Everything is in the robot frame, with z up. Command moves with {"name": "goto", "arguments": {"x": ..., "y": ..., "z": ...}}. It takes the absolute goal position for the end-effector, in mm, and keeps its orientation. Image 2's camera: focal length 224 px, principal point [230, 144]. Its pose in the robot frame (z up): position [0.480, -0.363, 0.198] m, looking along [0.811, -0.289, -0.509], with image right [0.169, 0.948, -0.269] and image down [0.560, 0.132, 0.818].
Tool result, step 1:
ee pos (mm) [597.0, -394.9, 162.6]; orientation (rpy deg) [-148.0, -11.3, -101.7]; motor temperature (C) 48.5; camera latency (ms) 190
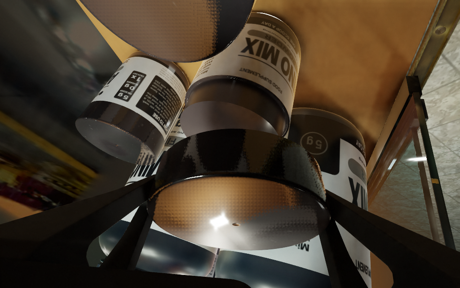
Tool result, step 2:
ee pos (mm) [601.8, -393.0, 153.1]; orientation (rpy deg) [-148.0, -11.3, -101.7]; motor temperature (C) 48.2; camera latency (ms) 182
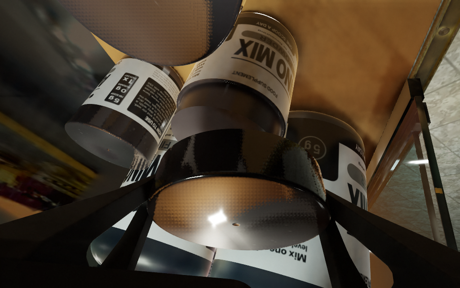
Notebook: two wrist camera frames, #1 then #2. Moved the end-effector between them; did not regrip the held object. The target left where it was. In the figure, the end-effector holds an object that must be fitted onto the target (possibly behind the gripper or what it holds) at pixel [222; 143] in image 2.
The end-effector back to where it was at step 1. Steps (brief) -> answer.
Now at [601.8, -393.0, 153.1]
Move by [-4.8, -1.9, 9.5]
x: 601.8 - 4.8 = 597.0
y: -393.0 - 1.9 = -394.9
z: 153.1 + 9.5 = 162.6
Final answer: {"name": "goto", "arguments": {"x": 597.0, "y": -394.9, "z": 162.6}}
